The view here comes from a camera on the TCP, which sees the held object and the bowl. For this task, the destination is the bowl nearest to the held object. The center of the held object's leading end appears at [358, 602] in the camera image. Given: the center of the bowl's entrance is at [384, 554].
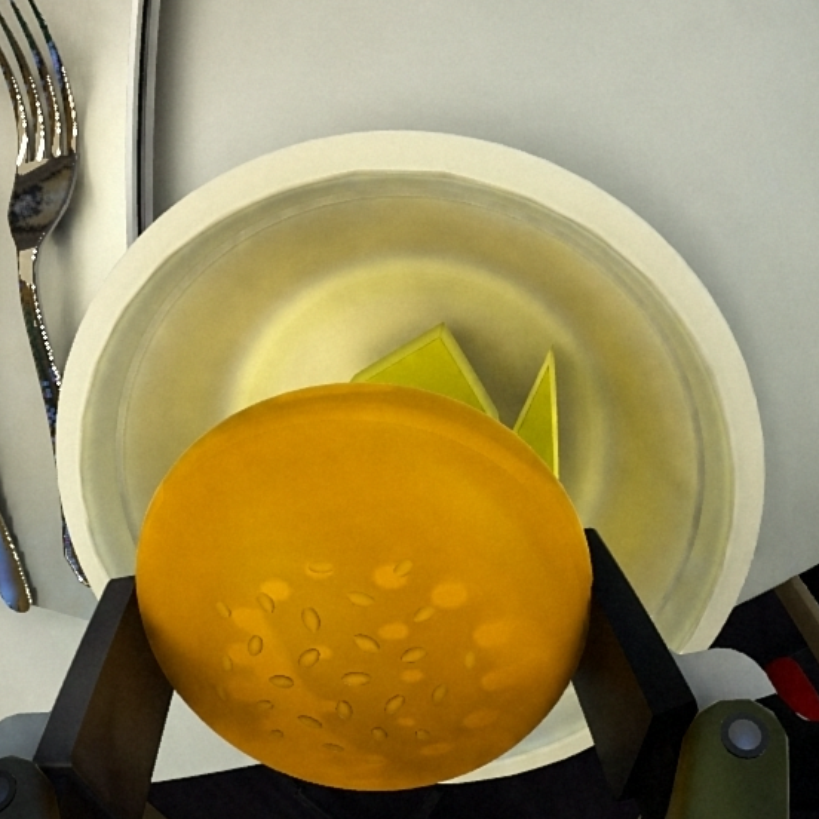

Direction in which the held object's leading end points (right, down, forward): [0.20, -0.38, 0.90]
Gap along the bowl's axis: 25 mm
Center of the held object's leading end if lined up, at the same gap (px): [362, 636]
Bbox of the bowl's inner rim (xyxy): [80, 177, 728, 768]
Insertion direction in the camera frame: [0.21, -0.47, 0.86]
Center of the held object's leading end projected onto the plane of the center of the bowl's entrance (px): [381, 523]

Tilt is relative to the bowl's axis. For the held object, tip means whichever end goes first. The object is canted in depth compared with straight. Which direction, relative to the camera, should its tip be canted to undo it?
Toward the camera

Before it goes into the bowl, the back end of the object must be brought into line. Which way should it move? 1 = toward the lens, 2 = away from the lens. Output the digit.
2

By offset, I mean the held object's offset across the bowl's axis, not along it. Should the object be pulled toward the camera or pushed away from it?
pushed

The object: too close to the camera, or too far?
Too close
